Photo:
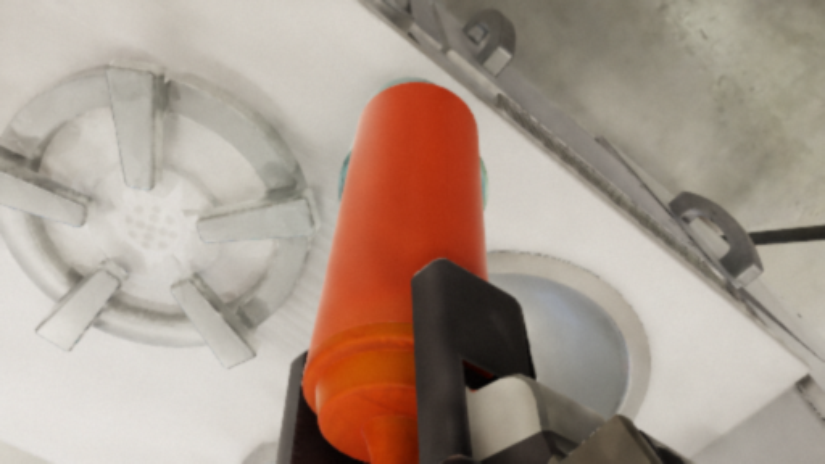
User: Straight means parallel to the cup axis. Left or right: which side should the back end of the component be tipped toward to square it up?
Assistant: Right

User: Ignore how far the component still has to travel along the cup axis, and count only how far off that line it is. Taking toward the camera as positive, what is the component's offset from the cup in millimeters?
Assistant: 22 mm

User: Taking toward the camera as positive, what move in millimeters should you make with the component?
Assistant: -22 mm

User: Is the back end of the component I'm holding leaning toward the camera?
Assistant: No.

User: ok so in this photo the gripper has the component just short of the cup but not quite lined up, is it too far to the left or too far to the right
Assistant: too far to the right

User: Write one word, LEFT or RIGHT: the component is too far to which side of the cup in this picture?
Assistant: RIGHT
